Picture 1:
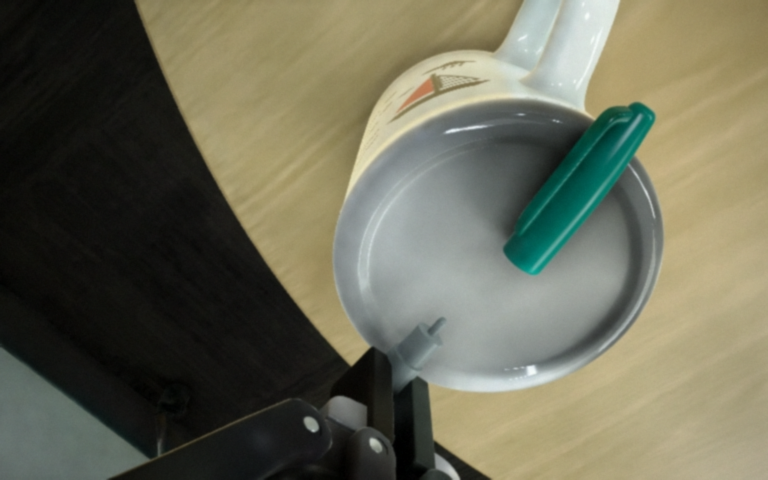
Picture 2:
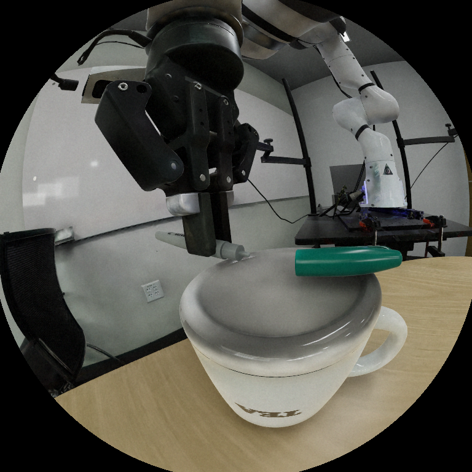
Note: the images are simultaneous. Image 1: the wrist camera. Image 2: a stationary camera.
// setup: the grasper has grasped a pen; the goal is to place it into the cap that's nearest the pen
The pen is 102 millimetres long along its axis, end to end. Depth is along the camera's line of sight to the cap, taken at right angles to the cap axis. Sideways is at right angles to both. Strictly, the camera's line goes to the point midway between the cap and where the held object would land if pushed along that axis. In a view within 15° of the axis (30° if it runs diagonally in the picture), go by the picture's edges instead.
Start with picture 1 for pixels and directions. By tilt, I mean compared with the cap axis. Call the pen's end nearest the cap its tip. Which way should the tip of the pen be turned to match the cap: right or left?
Left

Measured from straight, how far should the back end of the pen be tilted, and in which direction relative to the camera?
11°, away from the camera

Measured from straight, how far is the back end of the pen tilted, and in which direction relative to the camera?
11°, toward the camera

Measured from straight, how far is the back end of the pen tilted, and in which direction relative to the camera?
11°, toward the camera

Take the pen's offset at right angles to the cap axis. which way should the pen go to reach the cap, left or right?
right

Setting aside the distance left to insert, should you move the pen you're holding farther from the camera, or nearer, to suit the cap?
Farther

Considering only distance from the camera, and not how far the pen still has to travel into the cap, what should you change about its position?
Move it farther from the camera
